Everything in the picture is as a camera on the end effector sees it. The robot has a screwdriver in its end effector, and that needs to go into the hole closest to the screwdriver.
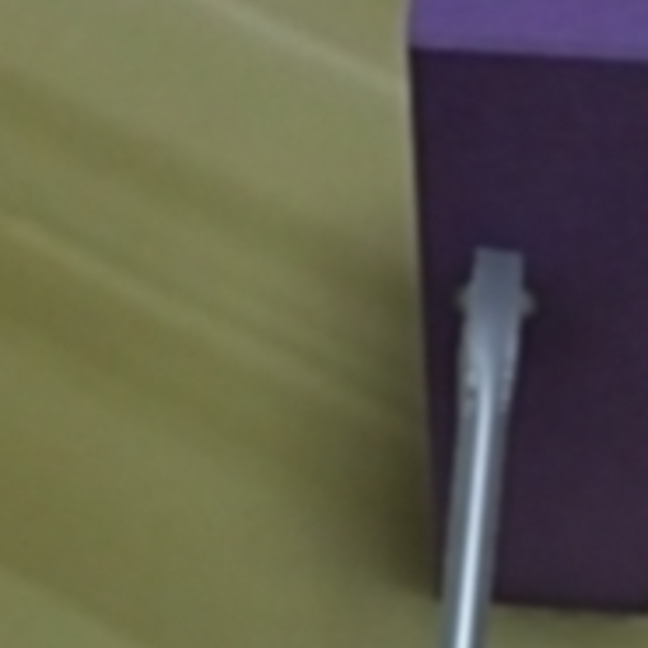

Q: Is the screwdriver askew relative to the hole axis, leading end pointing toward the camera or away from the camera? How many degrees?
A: Toward, 8.2°
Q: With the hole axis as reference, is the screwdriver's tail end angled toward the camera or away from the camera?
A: Away
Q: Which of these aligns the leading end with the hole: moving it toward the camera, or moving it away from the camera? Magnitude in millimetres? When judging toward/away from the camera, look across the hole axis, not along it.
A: Away, 7.2 mm
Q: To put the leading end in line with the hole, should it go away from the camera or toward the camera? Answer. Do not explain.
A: Away
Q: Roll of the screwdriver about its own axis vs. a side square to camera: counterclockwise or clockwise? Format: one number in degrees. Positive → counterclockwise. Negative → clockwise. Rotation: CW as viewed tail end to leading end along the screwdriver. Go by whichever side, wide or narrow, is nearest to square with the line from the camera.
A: -7.3
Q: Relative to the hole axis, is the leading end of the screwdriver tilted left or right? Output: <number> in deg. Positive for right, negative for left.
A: +0.4
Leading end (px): (499, 252)
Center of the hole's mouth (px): (494, 301)
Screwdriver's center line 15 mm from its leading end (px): (481, 441)
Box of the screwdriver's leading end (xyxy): [474, 245, 524, 259]
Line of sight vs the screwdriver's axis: 61.8°
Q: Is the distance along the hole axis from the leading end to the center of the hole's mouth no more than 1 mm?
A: Yes
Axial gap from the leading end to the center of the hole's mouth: 0.7 mm
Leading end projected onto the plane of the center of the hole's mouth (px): (499, 245)
